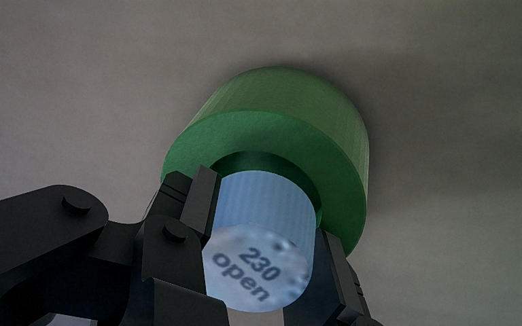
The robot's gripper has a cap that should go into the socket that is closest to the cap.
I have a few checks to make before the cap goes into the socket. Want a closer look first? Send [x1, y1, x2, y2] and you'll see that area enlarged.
[180, 40, 430, 290]
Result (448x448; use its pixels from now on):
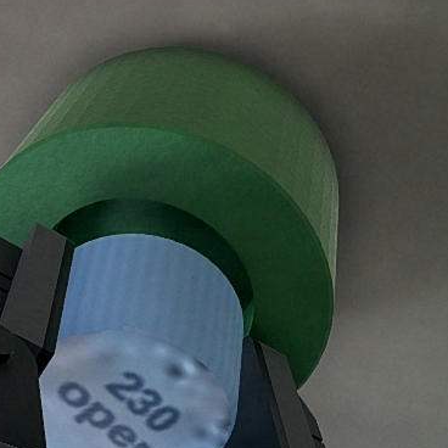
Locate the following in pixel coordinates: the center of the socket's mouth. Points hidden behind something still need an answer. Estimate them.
(141, 297)
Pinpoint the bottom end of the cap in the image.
(139, 316)
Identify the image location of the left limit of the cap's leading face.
(40, 286)
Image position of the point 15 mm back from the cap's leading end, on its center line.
(128, 379)
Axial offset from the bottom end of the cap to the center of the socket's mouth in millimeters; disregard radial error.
5.3 mm
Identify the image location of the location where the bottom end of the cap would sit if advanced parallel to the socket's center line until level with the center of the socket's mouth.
(146, 298)
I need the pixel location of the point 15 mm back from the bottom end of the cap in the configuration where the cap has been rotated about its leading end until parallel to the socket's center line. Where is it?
(118, 374)
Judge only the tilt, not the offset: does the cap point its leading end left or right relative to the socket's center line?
Left
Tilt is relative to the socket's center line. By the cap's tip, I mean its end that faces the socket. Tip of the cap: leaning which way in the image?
Left
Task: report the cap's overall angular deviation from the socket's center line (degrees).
6.6
